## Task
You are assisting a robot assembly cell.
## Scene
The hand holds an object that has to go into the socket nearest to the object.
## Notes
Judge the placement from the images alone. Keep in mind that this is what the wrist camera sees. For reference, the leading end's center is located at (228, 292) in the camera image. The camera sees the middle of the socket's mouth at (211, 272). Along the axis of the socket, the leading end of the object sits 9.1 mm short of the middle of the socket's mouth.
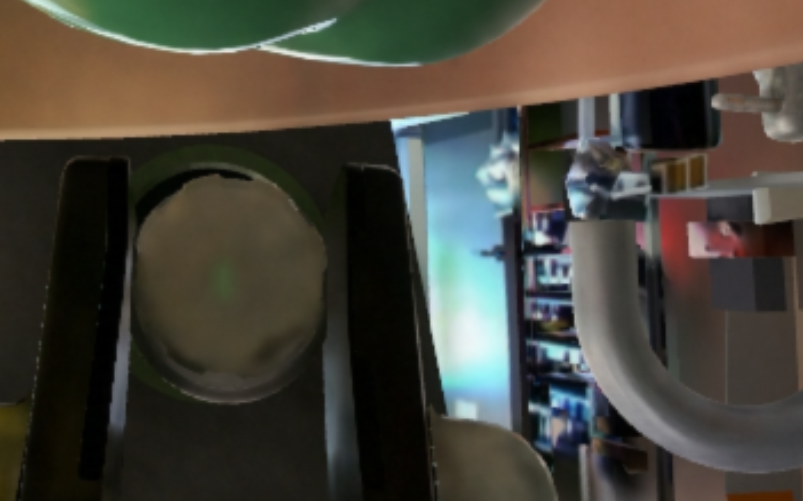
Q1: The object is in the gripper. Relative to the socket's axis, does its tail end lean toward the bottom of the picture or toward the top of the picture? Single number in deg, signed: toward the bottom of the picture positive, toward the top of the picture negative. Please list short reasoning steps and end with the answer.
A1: Leading end at (228, 292)
20 mm back along its center line: (228, 281)
If it were straight, that would be at (230, 302)
The difference has a component of 21.1 px toward the top of the picture
At about 9.9 px/mm, that's 21.1 / 9.9 = 2.1 mm
Its tail end leans asin(2.1 / 20) = 6° that way, so its leading end points toward the bottom of the picture
So: -6
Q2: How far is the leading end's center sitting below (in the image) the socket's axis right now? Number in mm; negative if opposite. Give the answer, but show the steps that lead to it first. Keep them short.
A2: Leading end at (228, 292), socket at (211, 272)
Gap along the axis ≈ 9.1 mm
Pushed straight in, it lands at (227, 288)
Its miss has a component of 16.0 px toward the bottom of the picture
Scale that way ≈ 7.92 px/mm
Offset = 16.0 / 7.92 = 2.0 mm
So: 2.0
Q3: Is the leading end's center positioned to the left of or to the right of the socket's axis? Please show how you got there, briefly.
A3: Leading end at (228, 292), socket at (211, 272)
Gap along the axis ≈ 9.1 mm
Pushed straight in, it lands at (227, 288)
Its miss has a component of 16.0 px to the right
Scale that way ≈ 7.82 px/mm
Offset = 16.0 / 7.82 = 2.0 mm
So: Right
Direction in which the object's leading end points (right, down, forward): [0.01, 0.22, 0.97]
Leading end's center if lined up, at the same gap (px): (211, 275)
